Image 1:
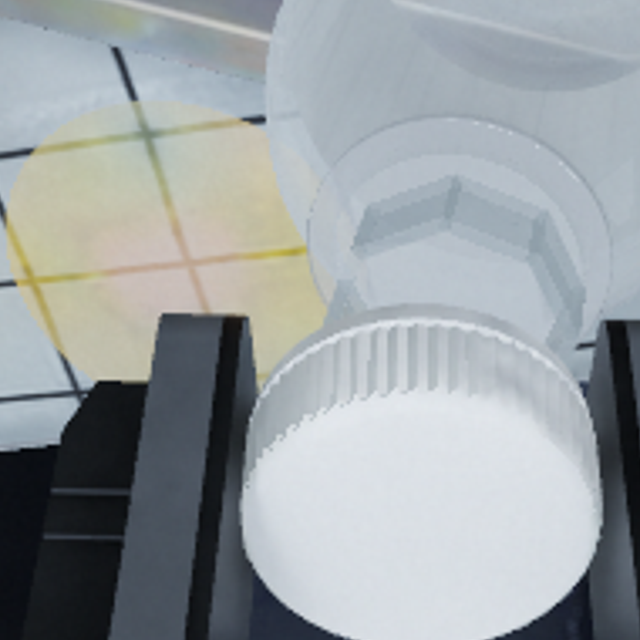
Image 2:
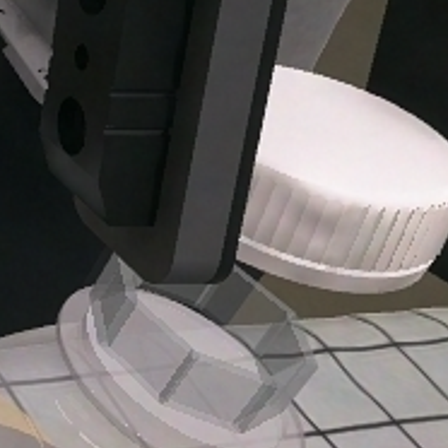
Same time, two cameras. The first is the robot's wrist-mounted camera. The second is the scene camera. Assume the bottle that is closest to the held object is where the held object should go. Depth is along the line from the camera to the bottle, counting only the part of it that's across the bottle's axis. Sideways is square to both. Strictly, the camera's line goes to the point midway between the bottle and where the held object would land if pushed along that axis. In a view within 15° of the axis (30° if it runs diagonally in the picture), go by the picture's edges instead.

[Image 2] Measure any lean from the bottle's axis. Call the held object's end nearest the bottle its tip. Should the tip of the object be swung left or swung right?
It should be swung left.

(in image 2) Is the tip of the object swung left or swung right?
It's swung right.

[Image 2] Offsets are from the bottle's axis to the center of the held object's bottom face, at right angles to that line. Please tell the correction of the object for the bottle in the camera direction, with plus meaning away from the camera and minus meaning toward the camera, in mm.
-0.6 mm

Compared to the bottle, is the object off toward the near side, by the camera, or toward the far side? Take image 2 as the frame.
Toward the far side, 0.6 mm.
